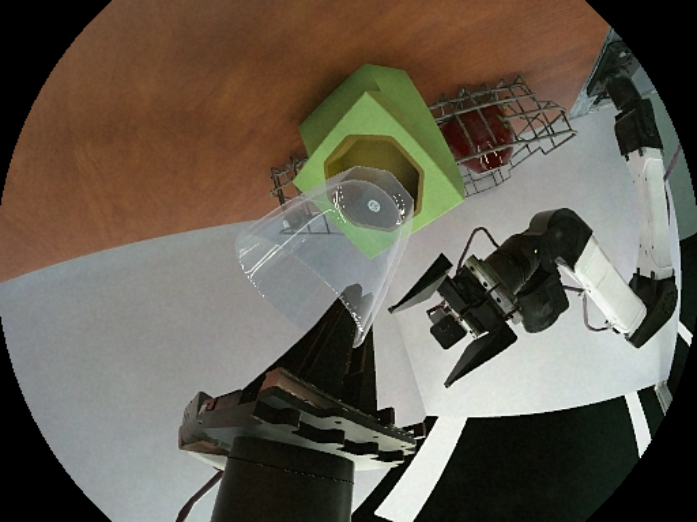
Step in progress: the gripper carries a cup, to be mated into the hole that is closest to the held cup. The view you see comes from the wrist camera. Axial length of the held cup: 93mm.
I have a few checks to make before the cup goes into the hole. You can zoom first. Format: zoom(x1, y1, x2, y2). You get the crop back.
zoom(210, 50, 500, 340)
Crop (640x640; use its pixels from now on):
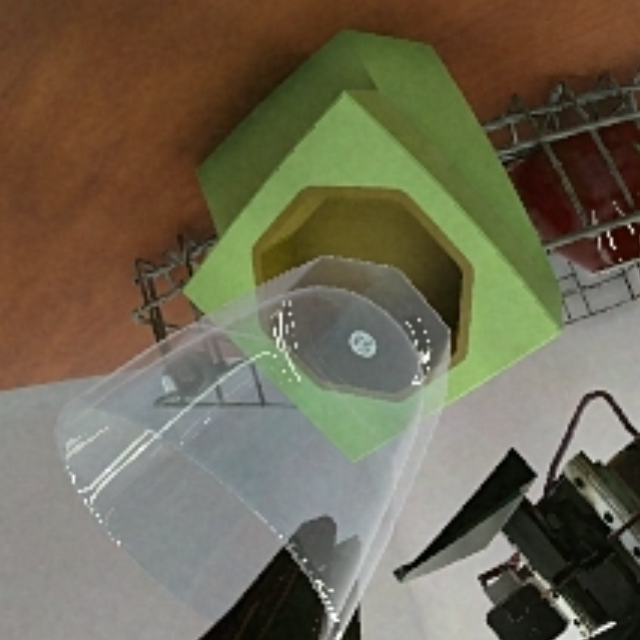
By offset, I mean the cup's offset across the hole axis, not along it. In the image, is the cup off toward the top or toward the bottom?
Bottom
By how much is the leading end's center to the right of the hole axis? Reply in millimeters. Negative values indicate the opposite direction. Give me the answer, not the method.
+7.7
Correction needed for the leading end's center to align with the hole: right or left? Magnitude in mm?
7.7 mm left
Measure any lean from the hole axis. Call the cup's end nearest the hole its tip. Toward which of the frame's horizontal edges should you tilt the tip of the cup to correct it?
Toward the bottom edge
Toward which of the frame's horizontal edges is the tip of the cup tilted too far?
Toward the top edge
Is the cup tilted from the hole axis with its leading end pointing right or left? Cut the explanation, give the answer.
Right
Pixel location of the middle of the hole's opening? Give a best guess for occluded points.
(356, 299)
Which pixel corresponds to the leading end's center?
(365, 341)
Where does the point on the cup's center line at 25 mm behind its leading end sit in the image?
(328, 382)
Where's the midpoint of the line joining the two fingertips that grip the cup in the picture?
(319, 540)
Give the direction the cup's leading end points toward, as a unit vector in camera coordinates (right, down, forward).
[0.52, -0.65, 0.56]
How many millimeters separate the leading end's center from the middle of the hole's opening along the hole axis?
11.7 mm
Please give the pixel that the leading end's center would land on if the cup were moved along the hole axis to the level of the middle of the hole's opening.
(376, 327)
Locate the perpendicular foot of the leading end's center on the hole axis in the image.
(344, 311)
